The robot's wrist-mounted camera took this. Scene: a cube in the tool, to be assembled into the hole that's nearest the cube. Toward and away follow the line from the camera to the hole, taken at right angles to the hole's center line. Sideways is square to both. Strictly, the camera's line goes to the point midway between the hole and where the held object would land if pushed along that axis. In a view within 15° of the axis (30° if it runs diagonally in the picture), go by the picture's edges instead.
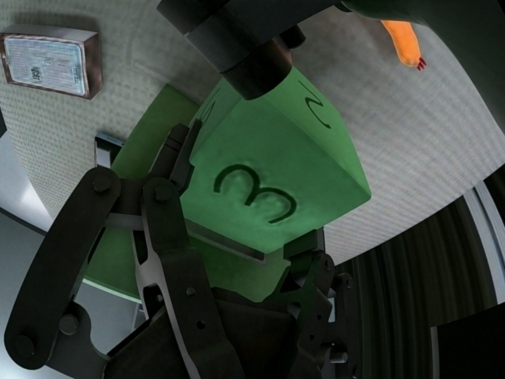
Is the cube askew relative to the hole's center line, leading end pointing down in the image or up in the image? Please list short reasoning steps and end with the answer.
Leading end at (225,185)
50 mm back along its center line: (286,137)
If it were straight, that would be at (287,141)
The difference has a component of 4.5 px up in the image
At about 2.05 px/mm, that's 4.5 / 2.05 = 2.2 mm
Its tail end leans asin(2.2 / 50) = 3° that way, so its leading end points down in the image
Final answer: Down
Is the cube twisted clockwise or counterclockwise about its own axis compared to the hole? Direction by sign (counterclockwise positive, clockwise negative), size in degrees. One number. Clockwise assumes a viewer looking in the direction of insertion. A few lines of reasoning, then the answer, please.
Across its leading end, its midline runs from (175,156) to (267,209)
Matched to the hole, that would run from (175,156) to (267,208)
So it's rolled about 0°
Final answer: 0
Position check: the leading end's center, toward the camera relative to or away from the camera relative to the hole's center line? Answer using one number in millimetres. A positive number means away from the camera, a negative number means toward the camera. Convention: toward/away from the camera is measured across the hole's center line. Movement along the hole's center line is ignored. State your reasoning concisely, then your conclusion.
Leading end at (225,185), hole at (227,195)
Gap along the axis ≈ 12.0 mm
Pushed straight in, it lands at (214,193)
Its miss has a component of 9.4 px toward the camera
Scale that way ≈ 1.08 px/mm
Offset = 9.4 / 1.08 = 8.7 mm
Final answer: -8.7
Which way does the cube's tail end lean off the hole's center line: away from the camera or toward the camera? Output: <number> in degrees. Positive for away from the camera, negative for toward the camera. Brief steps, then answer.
If it were straight, the cube would be seen about 47° from end-on
It's seen about 49° from end-on
Its tail end leans 49 - 47 = 2° away from the camera, so its leading end points toward the camera
Final answer: 2
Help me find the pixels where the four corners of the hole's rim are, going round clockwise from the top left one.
(194,132), (268,181), (264,261), (164,218)
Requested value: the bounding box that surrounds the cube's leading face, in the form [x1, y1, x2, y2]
[157, 122, 267, 255]
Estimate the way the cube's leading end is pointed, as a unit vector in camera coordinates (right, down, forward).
[-0.66, 0.46, 0.60]
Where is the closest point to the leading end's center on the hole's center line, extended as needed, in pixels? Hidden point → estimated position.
(238,188)
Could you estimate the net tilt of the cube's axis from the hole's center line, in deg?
3 degrees
